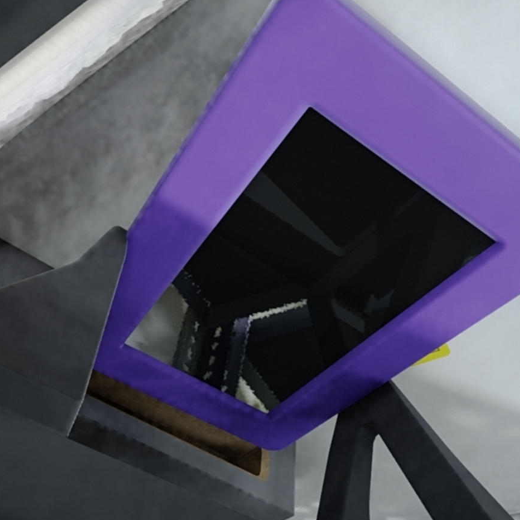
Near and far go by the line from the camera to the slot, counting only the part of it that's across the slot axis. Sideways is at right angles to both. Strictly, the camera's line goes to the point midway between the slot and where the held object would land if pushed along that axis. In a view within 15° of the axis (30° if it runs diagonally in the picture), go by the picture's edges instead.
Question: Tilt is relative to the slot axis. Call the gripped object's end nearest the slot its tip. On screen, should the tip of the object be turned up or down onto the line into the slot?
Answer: up
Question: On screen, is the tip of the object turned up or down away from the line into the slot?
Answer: down
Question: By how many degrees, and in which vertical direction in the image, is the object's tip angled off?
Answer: 2° down
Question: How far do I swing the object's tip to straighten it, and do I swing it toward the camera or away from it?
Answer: 3°, toward the camera
